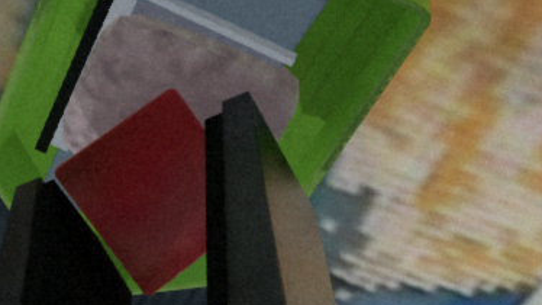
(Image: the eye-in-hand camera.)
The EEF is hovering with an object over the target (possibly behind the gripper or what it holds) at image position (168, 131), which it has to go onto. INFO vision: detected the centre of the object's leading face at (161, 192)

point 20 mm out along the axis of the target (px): (130, 233)
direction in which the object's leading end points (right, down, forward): [0.10, -0.40, 0.91]
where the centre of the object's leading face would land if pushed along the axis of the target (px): (181, 135)
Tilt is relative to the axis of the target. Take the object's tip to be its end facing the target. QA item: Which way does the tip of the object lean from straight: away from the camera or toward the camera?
The tip leans 29° away from the camera.
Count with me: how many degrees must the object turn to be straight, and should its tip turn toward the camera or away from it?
29 degrees, toward the camera.
